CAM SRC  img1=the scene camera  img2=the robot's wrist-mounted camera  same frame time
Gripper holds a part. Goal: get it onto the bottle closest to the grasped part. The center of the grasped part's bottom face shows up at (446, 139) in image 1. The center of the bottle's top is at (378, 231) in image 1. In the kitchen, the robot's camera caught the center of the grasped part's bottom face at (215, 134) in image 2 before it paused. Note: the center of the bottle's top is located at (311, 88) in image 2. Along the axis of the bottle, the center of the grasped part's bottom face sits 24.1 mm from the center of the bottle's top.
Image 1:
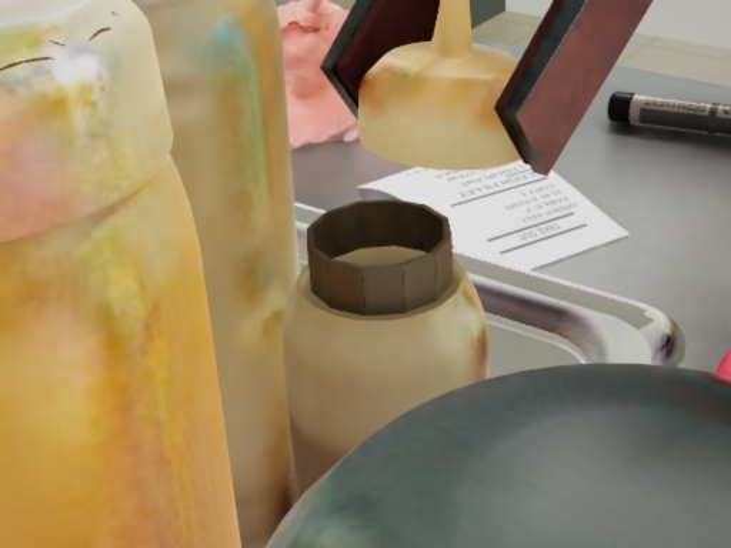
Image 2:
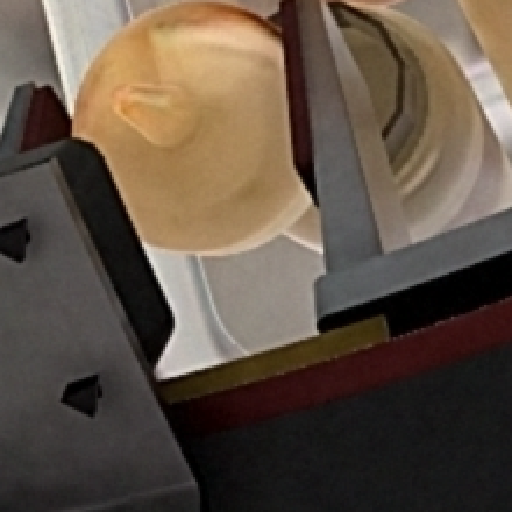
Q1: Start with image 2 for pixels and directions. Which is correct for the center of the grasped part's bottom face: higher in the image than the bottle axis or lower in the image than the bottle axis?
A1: Lower
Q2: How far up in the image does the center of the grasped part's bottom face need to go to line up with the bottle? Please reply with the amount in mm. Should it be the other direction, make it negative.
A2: 13.4
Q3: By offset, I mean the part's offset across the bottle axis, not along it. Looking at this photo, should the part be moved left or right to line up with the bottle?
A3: It should be moved right.
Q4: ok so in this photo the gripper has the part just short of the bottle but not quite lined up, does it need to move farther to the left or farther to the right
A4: farther to the right
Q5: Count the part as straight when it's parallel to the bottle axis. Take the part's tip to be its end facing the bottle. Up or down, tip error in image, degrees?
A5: Up 6°
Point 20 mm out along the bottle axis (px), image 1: (374, 158)
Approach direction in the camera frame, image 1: [0.05, 0.86, 0.50]
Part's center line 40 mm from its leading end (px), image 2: (124, 98)
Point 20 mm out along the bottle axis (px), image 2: (282, 60)
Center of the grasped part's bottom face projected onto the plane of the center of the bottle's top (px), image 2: (257, 162)
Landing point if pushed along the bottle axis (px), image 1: (448, 229)
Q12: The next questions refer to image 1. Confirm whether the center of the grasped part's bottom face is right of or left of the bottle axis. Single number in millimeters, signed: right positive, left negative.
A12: 17.3
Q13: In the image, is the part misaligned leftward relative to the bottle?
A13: No
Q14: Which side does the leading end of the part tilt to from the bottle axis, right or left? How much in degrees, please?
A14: Left, 5°
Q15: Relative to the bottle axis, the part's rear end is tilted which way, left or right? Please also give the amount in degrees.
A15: Right, 5°
